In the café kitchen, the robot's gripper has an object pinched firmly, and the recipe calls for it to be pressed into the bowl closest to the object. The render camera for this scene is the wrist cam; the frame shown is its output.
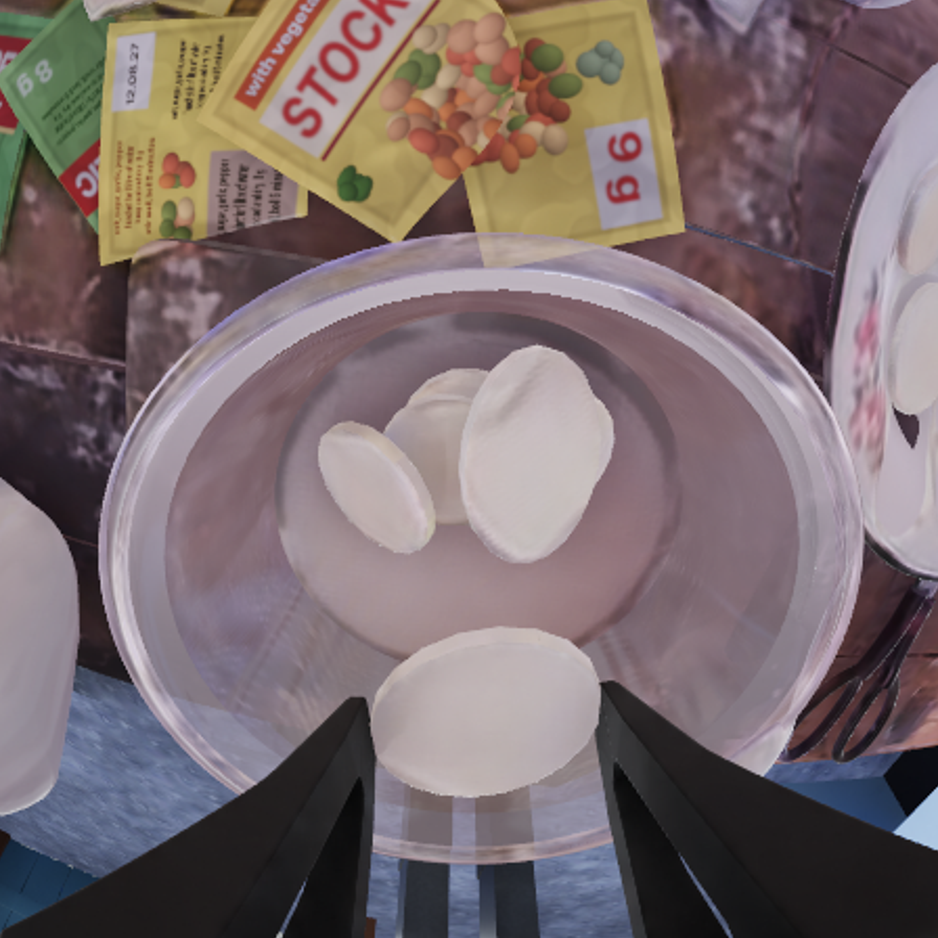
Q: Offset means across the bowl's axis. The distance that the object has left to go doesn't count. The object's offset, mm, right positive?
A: -1 mm

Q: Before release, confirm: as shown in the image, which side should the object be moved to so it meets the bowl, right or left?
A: Right

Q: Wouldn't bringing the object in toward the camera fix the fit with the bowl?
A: No

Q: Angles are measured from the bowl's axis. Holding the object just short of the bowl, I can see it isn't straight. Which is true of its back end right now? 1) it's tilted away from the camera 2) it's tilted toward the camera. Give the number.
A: 2
